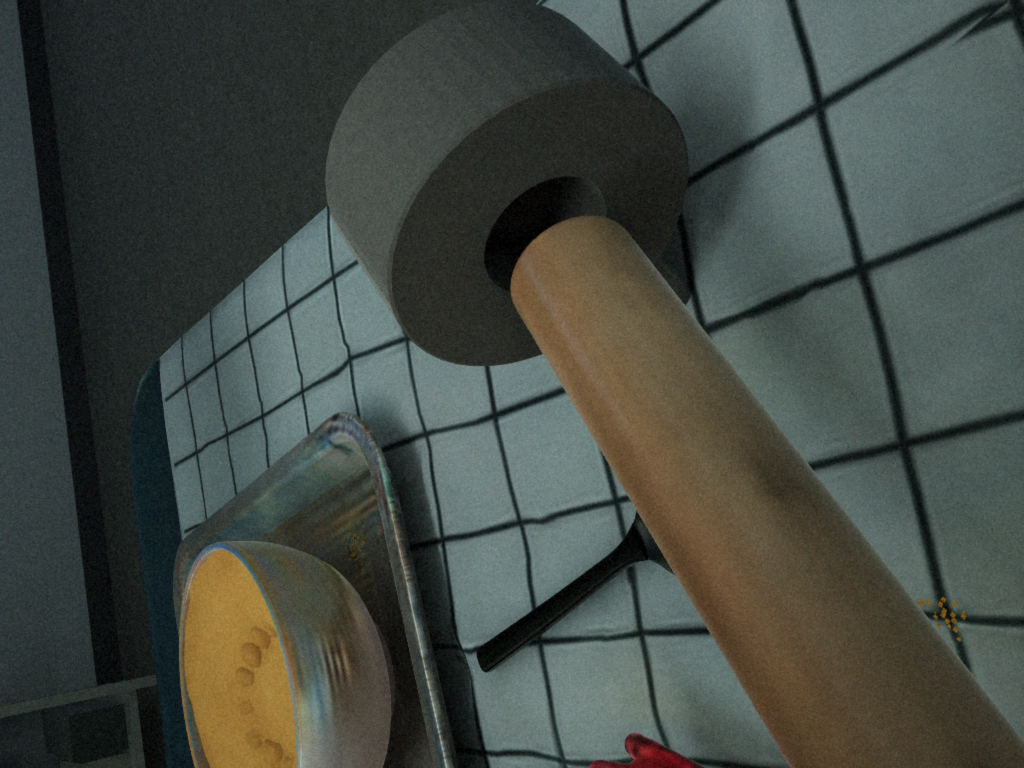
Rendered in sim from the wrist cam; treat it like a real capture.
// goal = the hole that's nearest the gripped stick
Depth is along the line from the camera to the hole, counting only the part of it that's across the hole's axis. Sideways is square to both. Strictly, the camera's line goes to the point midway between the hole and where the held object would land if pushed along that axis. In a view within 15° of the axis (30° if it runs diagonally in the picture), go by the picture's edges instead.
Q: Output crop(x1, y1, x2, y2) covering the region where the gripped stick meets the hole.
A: crop(350, 50, 940, 640)
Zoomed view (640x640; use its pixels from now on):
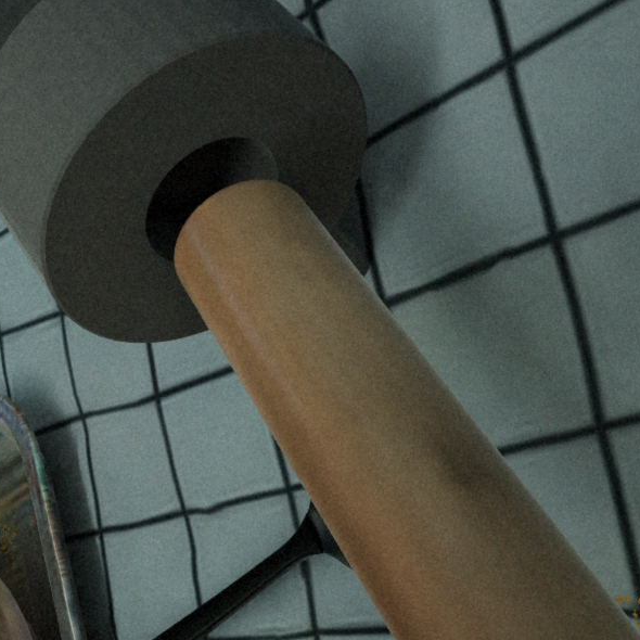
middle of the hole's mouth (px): (213, 202)
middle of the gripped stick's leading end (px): (239, 238)
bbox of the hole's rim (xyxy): [145, 137, 277, 263]
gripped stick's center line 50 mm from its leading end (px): (365, 422)
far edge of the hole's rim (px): (244, 239)
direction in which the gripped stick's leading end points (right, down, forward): [-0.36, -0.65, 0.67]
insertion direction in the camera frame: [-0.47, -0.65, 0.60]
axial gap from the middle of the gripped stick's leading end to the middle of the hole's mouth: 14.8 mm
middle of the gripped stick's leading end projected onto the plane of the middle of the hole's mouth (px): (201, 193)
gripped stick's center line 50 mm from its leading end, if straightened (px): (395, 421)
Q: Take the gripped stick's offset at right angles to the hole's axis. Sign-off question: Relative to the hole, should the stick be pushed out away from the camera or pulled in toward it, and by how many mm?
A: Out away from the camera, 4.3 mm
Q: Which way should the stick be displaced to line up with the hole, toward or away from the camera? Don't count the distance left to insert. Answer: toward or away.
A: away
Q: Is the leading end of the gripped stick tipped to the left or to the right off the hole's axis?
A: right
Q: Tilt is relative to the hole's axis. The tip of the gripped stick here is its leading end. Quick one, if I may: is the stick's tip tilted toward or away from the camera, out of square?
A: Away
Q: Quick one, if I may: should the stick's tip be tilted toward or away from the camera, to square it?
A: Toward
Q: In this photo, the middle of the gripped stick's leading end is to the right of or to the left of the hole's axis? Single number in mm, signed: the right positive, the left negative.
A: -0.6
